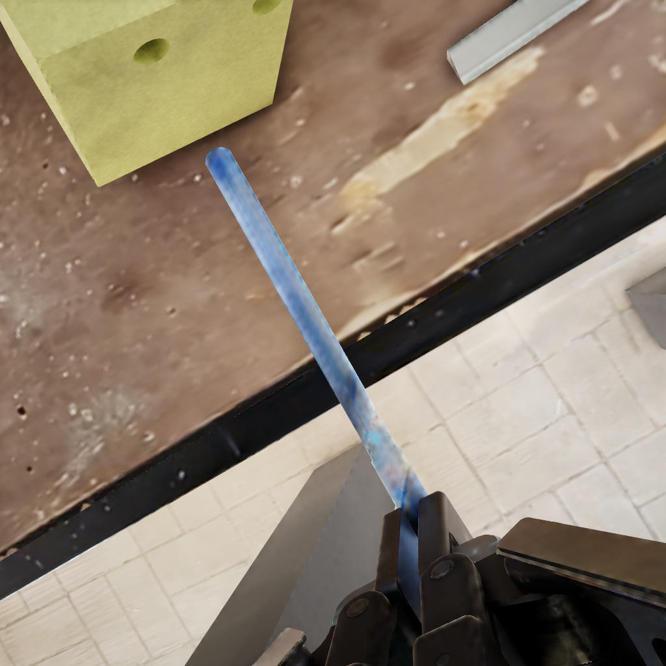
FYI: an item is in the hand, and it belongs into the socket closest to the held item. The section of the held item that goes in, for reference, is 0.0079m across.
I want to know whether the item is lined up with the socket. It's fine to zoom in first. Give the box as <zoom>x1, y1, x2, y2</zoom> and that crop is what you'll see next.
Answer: <zoom>30, 0, 340, 310</zoom>
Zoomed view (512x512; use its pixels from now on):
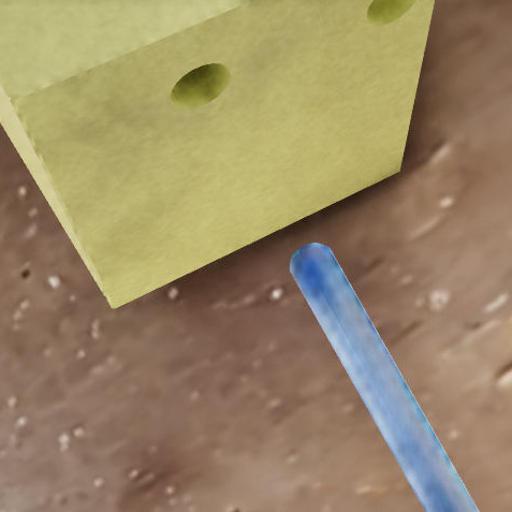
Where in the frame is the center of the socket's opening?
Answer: (200, 86)
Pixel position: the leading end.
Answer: (306, 252)
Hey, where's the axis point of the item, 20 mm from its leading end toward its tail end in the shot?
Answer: (361, 351)
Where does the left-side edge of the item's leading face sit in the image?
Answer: (286, 263)
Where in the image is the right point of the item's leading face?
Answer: (326, 241)
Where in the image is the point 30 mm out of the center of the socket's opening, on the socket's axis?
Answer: (291, 237)
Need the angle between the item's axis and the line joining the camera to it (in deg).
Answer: 67
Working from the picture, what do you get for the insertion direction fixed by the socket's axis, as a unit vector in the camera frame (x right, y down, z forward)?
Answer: [-0.52, -0.86, 0.01]
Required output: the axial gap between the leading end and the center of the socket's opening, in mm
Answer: 32.2
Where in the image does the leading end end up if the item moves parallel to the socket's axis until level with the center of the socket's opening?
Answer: (210, 93)
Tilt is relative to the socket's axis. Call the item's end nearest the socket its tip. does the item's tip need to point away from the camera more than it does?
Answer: no
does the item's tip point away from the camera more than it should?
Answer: yes
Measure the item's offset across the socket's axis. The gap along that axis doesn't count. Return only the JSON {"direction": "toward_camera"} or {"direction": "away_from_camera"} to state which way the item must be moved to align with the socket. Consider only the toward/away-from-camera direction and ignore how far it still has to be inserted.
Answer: {"direction": "toward_camera"}
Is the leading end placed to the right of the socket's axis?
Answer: Yes
